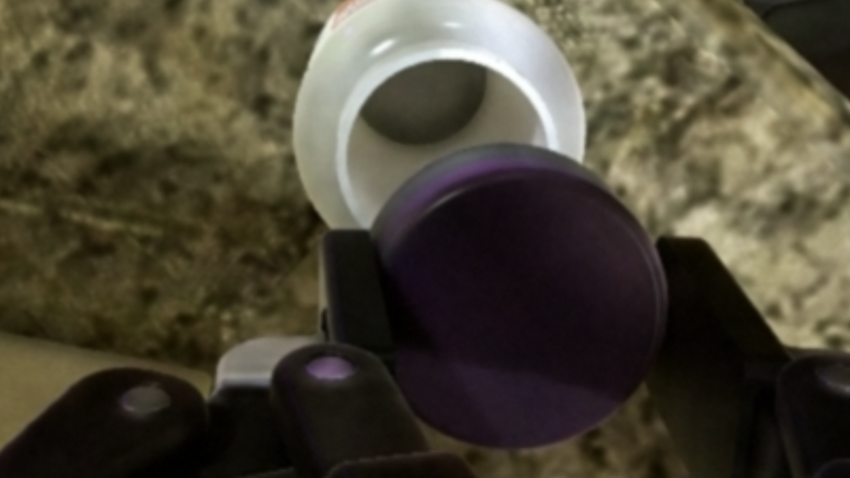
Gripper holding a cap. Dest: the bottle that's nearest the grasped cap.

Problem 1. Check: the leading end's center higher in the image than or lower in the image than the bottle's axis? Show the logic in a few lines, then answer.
Leading end at [499, 277], bottle at [446, 158]
Gap along the axis ≈ 18.7 mm
Pushed straight on, it lands at [486, 243]
Its miss has a component of 84.4 px down in the image
Scale that way ≈ 6.34 px/mm
Offset = 84.4 / 6.34 = 13.3 mm
=> Lower
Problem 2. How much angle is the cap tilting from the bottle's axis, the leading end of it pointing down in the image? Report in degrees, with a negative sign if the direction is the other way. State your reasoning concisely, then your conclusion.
Leading end at [499, 277]
10 mm back along its center line: [513, 305]
If it were straight, that would be at [507, 299]
The difference has a component of 6.5 px down in the image
At about 7.33 px/mm, that's 6.5 / 7.33 = 0.9 mm
Its tail end leans asin(0.9 / 10) = 5° that way, so its leading end points up in the image
=> -5
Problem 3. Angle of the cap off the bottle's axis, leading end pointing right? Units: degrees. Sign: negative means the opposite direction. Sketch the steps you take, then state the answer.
Leading end at [499, 277]
10 mm back along its center line: [513, 305]
If it were straight, that would be at [507, 299]
The difference has a component of 5.7 px right
At about 7.66 px/mm, that's 5.7 / 7.66 = 0.7 mm
Its tail end leans asin(0.7 / 10) = 4° that way, so its leading end points left
=> -4
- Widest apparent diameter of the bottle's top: 223 px
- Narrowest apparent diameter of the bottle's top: 216 px
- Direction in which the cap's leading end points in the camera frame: [0.00, -0.22, 0.98]
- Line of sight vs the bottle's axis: 11°
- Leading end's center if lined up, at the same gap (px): [456, 183]
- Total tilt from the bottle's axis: 7°
